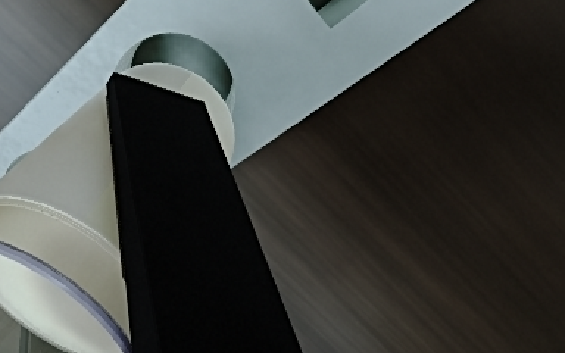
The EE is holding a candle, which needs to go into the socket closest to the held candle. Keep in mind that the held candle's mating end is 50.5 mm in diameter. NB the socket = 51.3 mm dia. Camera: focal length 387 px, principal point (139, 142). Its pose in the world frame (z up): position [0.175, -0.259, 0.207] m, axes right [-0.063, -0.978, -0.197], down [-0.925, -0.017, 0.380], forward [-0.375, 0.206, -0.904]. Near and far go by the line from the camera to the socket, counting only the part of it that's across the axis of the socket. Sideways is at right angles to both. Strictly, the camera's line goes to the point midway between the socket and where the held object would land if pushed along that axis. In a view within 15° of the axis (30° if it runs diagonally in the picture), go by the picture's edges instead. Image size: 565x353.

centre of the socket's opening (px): (170, 97)
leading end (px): (166, 126)
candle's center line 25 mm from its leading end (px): (139, 166)
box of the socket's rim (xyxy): [109, 33, 235, 154]
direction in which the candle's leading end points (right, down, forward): [0.39, -0.52, 0.76]
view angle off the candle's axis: 36°
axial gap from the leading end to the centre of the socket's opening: 22 mm
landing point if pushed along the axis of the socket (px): (173, 108)
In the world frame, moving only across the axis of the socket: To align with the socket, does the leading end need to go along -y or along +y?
+y
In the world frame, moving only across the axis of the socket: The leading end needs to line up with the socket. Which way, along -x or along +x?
+x
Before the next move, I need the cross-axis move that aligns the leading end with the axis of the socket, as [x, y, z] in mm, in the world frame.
[4.5, 1.0, 0.0]
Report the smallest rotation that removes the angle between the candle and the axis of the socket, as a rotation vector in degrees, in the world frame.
[12, 10, 0]
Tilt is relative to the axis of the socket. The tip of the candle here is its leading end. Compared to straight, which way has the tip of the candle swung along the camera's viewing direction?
Toward the camera
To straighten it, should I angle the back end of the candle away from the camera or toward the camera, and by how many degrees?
Toward the camera, 14 degrees
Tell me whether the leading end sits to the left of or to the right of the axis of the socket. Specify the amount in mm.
3 mm right
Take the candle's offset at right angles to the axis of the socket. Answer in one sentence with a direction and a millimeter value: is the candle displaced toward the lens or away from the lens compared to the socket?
It is displaced 4 mm away from the lens.
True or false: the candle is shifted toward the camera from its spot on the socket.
False
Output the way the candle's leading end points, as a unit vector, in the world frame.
[0.17, -0.21, -0.96]
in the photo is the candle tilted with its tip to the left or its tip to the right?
right
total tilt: 16°
